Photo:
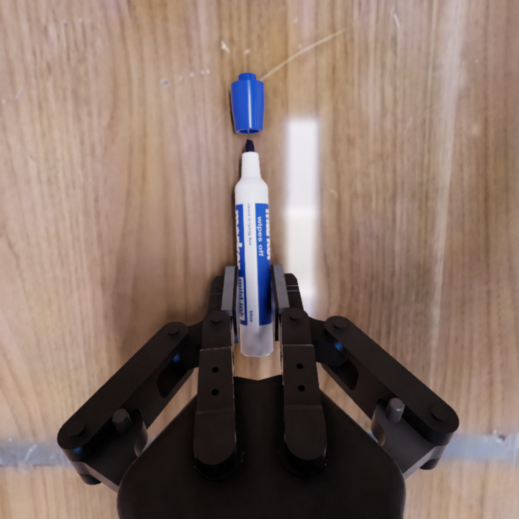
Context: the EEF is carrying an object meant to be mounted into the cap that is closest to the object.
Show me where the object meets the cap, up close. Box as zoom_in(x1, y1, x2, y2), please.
zoom_in(210, 120, 310, 220)
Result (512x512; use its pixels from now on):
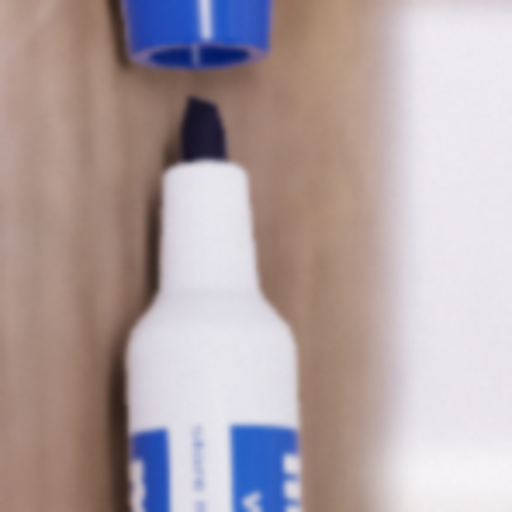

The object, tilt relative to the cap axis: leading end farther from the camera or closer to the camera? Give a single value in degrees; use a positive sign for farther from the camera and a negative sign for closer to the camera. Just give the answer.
7.0

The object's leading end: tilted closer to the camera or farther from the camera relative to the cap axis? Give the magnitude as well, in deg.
7.0° farther
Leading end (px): [196, 90]
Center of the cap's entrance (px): [199, 57]
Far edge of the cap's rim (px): [199, 66]
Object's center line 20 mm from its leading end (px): [203, 281]
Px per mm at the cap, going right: 9.4
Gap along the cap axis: 3.7 mm
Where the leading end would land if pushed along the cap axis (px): [195, 53]
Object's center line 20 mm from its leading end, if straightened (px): [203, 284]
